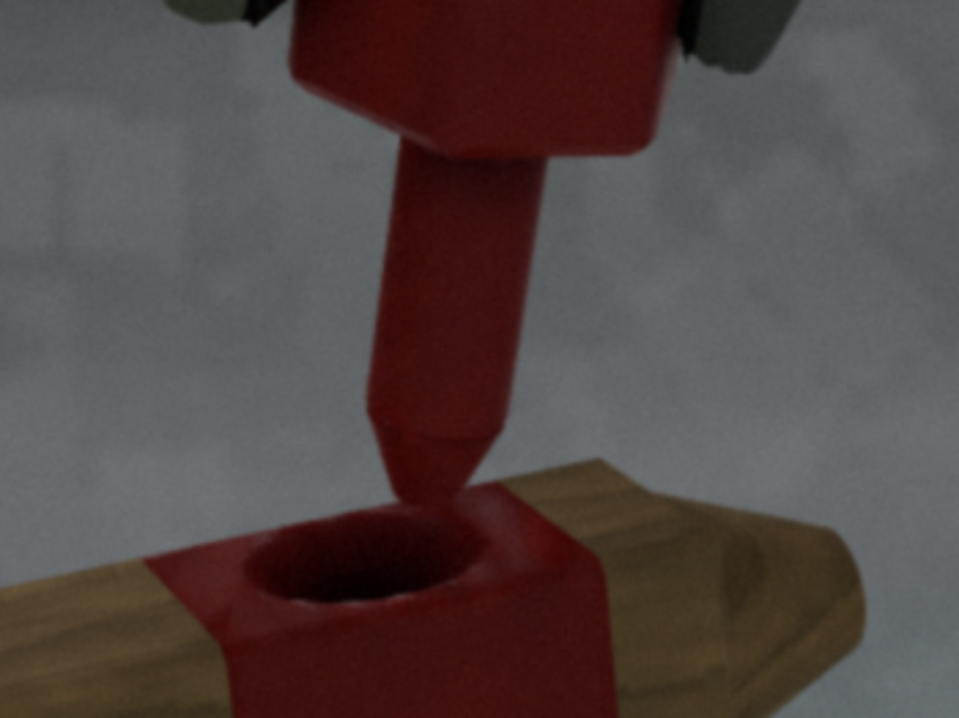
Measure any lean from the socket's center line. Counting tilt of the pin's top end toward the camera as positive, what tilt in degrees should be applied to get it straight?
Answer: -11°
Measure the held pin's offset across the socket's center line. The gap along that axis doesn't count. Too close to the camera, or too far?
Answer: Too close.
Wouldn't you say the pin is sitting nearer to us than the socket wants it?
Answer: Yes
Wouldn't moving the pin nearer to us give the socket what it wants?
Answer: No
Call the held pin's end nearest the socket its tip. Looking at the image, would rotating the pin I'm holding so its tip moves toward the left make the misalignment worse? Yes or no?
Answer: Yes
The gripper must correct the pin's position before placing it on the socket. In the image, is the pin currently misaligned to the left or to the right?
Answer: To the right
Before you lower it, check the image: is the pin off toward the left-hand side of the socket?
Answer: No
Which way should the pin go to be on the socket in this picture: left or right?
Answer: left
